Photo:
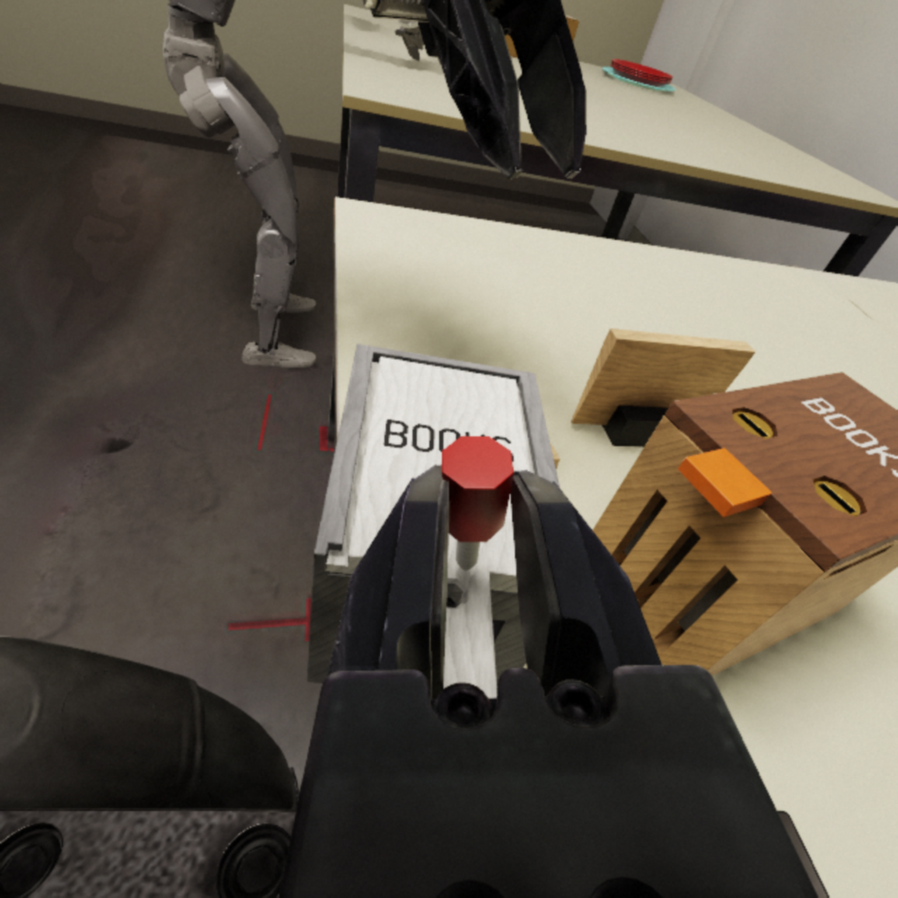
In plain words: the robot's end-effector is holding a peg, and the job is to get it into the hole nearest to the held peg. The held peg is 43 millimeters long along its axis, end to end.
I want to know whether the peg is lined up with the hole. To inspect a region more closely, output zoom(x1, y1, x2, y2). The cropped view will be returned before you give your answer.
zoom(410, 480, 560, 630)
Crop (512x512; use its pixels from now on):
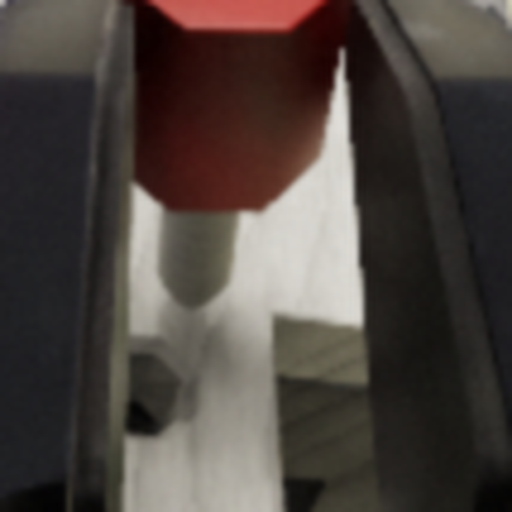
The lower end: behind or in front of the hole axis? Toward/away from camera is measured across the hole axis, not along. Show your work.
Lower end at (191, 293), hole at (140, 385)
Gap along the axis ≈ 3.2 mm
Pushed straight in, it lands at (182, 316)
Its miss has a component of 80.4 px away from the viewer
Scale that way ≈ 10.66 px/mm
Offset = 80.4 / 10.66 = 7.5 mm
Answer: Behind
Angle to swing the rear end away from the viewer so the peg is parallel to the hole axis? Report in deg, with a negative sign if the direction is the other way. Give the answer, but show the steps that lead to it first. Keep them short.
If it were straight, the peg would be seen about 37° from end-on
It's seen about 31° from end-on
Its rear end leans 37 - 31 = 6° toward the viewer, so its lower end points away from the viewer
Answer: 6
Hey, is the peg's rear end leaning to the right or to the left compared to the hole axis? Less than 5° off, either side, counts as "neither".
Left
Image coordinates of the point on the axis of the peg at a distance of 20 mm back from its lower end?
(207, 148)
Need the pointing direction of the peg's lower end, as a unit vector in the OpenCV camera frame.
[-0.03, 0.68, 0.73]
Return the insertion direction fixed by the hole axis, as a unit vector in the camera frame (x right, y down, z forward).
[-0.20, 0.71, 0.67]
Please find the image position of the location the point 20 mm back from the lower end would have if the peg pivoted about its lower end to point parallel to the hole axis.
(253, 136)
